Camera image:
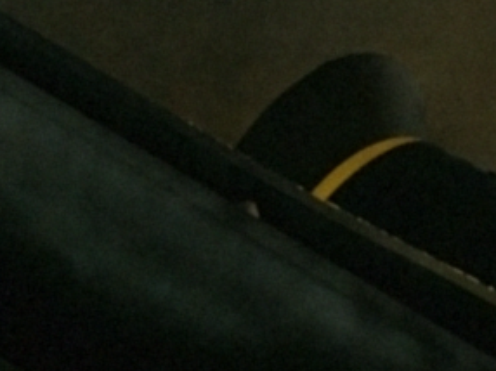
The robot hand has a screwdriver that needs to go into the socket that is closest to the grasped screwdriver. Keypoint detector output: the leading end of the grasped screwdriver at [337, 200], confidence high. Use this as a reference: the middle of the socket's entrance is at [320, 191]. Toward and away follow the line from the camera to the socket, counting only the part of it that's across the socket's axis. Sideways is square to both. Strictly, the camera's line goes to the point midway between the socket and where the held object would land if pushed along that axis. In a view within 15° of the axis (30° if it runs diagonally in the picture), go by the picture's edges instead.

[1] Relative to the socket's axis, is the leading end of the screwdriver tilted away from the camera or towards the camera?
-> towards
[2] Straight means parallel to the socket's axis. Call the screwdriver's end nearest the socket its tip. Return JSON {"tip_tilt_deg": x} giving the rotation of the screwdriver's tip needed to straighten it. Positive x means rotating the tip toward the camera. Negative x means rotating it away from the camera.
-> {"tip_tilt_deg": -10}
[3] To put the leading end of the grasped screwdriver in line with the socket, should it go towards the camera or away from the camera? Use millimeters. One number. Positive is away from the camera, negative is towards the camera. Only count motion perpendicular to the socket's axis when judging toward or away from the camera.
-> -0.2
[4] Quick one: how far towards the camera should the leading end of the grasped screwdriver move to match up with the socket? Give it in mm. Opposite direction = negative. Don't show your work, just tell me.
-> 0.2
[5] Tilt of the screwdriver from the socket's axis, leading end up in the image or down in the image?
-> up
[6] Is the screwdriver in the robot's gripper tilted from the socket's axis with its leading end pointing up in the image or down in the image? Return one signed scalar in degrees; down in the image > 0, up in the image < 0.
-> -7
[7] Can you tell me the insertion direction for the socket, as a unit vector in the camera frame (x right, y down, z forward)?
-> [-0.64, -0.45, 0.63]
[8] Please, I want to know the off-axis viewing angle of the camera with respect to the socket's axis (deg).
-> 55°
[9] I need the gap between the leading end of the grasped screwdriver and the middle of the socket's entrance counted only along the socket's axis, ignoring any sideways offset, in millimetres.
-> 2.1 mm
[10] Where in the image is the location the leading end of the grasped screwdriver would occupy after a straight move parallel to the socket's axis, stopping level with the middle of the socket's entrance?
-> [323, 189]
